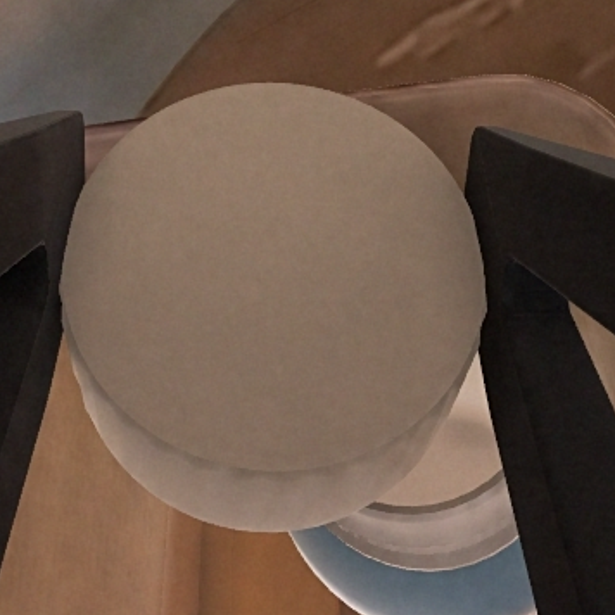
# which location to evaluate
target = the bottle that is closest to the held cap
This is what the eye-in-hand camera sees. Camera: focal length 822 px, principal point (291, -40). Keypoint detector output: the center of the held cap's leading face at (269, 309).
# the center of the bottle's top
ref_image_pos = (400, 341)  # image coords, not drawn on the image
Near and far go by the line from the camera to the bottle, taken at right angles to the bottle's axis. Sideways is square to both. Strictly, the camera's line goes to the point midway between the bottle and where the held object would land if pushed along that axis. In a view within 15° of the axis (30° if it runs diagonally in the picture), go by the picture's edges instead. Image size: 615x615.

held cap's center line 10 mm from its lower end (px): (274, 259)
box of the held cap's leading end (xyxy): [73, 153, 462, 532]
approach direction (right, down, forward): [0.20, 0.66, 0.73]
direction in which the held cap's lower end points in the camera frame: [-0.06, 0.77, 0.64]
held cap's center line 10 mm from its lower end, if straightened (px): (247, 274)
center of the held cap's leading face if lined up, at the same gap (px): (389, 306)
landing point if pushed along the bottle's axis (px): (290, 342)
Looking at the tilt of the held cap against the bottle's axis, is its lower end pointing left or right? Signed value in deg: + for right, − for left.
-17
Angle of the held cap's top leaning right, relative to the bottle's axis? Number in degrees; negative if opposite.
17
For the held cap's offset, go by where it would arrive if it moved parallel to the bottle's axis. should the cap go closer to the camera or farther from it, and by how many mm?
closer to the camera, 5.7 mm
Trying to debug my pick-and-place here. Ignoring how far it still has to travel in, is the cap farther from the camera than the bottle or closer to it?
Farther
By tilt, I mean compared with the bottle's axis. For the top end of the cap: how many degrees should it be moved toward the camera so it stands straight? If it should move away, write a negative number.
+2°
